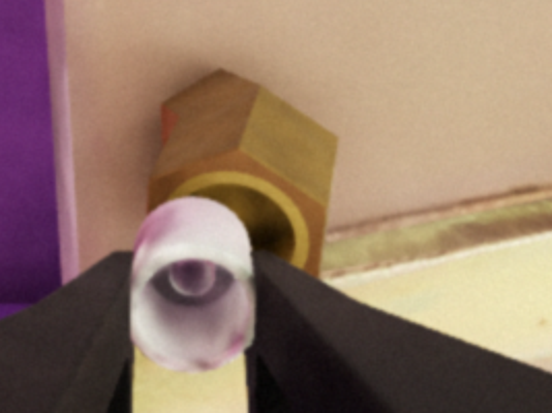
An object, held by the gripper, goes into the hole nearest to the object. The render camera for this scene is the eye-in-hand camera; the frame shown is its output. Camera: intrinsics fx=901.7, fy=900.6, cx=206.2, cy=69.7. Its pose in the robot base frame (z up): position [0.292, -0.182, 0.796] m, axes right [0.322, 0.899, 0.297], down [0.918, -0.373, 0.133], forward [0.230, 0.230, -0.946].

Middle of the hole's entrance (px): (232, 237)
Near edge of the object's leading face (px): (207, 197)
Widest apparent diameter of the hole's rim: 126 px
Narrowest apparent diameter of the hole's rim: 102 px
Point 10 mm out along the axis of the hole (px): (219, 281)
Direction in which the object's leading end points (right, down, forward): [-0.02, -0.21, 0.98]
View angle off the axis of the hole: 36°
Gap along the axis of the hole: 4 mm
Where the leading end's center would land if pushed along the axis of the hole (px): (198, 232)
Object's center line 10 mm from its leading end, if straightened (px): (174, 296)
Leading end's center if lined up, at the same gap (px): (227, 255)
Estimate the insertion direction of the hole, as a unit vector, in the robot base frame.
[-0.10, 0.54, -0.84]
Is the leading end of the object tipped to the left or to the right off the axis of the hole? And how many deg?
Left, 9°
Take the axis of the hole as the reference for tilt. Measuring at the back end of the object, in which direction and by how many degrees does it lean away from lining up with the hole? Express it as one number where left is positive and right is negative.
-9°
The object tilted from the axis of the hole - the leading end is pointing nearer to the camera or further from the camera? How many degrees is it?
Further, 15°
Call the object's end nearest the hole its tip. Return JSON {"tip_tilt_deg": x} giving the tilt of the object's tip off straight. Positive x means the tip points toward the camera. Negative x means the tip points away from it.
{"tip_tilt_deg": -15}
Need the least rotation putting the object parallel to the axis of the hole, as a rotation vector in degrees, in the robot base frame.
[16, 6, 2]
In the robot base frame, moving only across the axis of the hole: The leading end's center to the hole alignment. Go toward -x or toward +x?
+x
